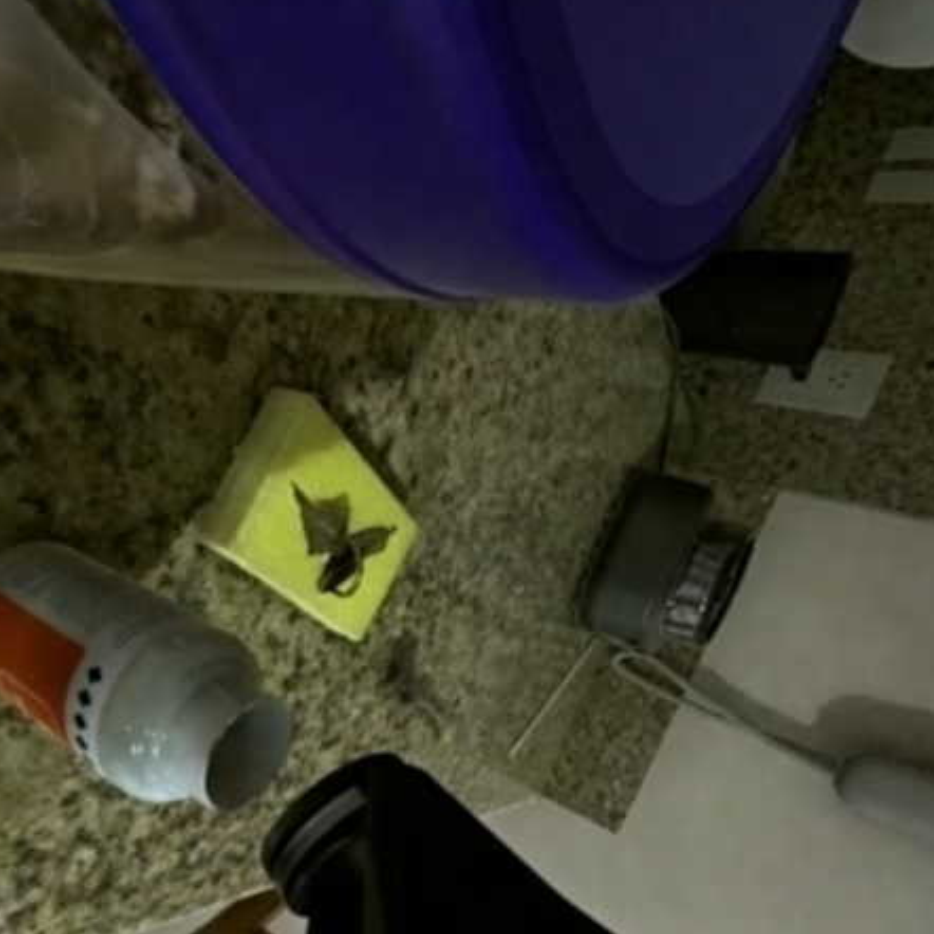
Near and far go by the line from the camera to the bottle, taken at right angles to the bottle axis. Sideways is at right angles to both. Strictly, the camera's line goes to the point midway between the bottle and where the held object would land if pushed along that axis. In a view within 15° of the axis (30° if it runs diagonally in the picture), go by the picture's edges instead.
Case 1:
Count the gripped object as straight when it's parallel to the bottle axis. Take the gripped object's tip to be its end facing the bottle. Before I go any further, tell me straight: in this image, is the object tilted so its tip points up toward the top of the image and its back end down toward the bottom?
Yes
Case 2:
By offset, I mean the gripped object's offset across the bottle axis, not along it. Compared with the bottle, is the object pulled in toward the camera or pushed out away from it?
Pushed out
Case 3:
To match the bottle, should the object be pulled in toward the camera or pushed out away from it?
Pulled in
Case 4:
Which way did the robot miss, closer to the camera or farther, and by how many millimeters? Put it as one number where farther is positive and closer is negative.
+5 mm
